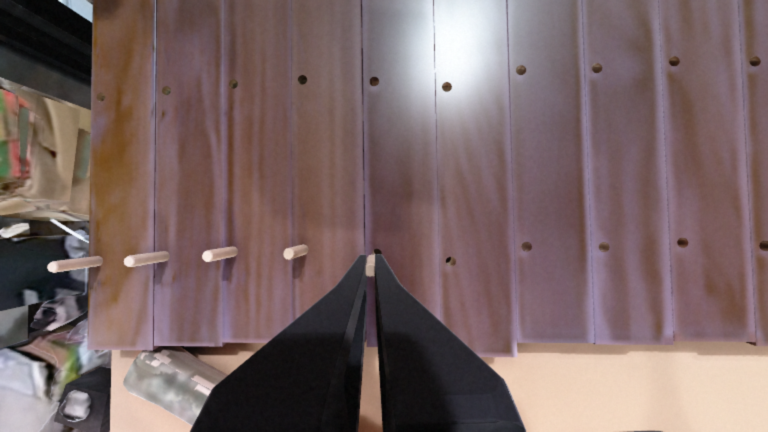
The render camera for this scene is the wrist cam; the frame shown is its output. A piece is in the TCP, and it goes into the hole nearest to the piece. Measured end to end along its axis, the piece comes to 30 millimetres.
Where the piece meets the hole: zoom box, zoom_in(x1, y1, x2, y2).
zoom_in(320, 230, 420, 330)
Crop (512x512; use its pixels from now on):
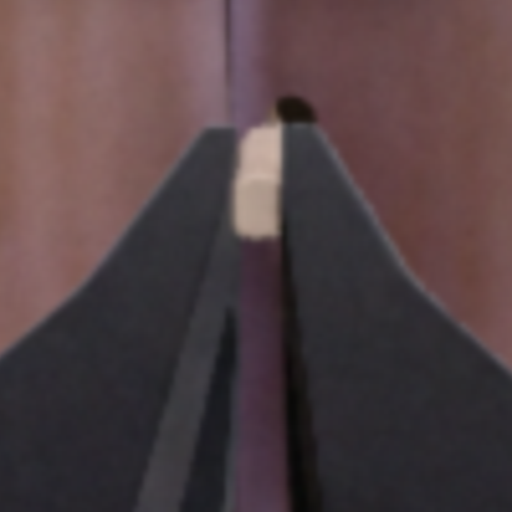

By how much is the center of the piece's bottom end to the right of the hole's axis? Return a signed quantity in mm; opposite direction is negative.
-2.4

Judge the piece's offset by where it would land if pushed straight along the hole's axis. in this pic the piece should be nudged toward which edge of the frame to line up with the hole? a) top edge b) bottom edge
a

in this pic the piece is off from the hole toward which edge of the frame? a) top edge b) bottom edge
b

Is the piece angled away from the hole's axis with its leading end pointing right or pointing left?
Left

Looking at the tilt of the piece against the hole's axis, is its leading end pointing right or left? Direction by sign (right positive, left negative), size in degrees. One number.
-4

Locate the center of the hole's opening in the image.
(291, 121)

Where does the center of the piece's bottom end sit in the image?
(266, 151)

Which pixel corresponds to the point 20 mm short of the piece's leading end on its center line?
(261, 185)

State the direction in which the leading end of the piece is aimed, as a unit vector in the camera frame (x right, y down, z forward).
[-0.03, 0.02, 1.00]

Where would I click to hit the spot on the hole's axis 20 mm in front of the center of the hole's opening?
(274, 149)

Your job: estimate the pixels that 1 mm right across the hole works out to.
9.4

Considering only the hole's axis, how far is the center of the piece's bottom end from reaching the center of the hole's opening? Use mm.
Unclear from nearly end-on: about 0 to 12 mm. A look from the side would help.

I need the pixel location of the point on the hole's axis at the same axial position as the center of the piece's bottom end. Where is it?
(289, 124)

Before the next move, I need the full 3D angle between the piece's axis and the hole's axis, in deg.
4°
